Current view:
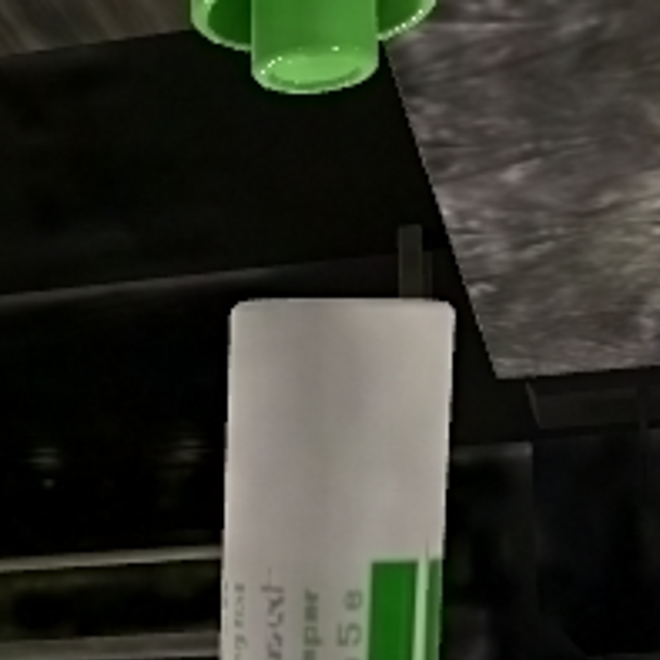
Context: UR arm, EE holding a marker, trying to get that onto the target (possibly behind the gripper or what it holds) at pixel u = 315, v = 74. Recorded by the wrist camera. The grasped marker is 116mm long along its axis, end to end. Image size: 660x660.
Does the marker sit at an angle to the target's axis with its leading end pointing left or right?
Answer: Right
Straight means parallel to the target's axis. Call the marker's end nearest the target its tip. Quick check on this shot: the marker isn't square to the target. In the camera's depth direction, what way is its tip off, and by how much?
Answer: Toward the camera, 10°
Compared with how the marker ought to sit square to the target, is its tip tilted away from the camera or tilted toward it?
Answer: Toward it
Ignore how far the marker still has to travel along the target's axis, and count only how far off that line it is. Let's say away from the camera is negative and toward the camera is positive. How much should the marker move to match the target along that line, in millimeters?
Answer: -1.7 mm
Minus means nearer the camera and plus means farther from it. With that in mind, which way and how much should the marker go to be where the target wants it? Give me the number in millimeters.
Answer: +1.7 mm
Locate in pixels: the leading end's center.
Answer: [342, 302]
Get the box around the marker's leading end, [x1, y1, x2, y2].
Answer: [231, 296, 454, 307]
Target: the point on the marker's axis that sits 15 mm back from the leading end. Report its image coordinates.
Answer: [334, 501]
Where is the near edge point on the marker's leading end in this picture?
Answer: [341, 296]
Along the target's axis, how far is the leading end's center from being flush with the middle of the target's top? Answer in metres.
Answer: 0.0180 m
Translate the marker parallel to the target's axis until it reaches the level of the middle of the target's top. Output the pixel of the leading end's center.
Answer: [335, 65]
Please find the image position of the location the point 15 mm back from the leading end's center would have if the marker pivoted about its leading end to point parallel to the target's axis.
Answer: [347, 499]
